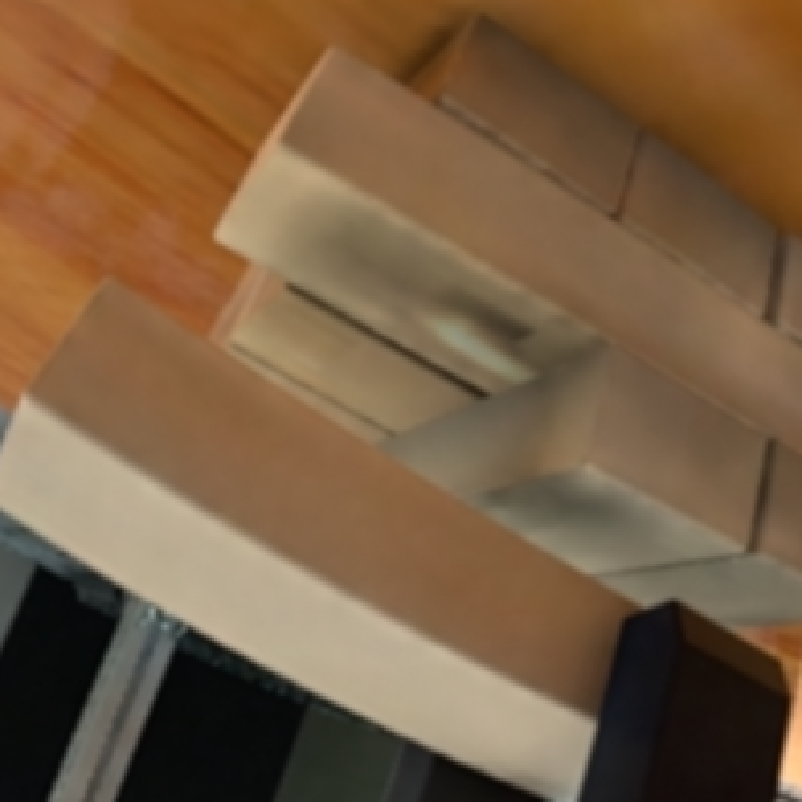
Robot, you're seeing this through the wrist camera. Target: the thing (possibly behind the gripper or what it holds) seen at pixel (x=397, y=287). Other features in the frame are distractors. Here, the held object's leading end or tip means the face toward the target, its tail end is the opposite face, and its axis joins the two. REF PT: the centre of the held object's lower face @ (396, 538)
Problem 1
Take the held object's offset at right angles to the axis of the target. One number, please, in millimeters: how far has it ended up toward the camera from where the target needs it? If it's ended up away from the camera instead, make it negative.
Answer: -4.2 mm
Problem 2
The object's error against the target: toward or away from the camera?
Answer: Away
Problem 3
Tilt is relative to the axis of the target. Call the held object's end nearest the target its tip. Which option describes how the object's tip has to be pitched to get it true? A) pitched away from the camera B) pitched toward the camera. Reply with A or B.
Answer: B
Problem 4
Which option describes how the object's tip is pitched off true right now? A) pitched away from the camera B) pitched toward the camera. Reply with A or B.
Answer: A
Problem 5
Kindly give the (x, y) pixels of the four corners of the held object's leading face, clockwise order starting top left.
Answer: (110, 268), (739, 655), (595, 703), (49, 388)
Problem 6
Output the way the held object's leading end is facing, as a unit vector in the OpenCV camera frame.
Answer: [0.22, -0.65, 0.73]
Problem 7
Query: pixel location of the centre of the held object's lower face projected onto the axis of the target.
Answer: (314, 495)
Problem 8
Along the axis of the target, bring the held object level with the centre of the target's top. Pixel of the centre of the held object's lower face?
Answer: (468, 333)
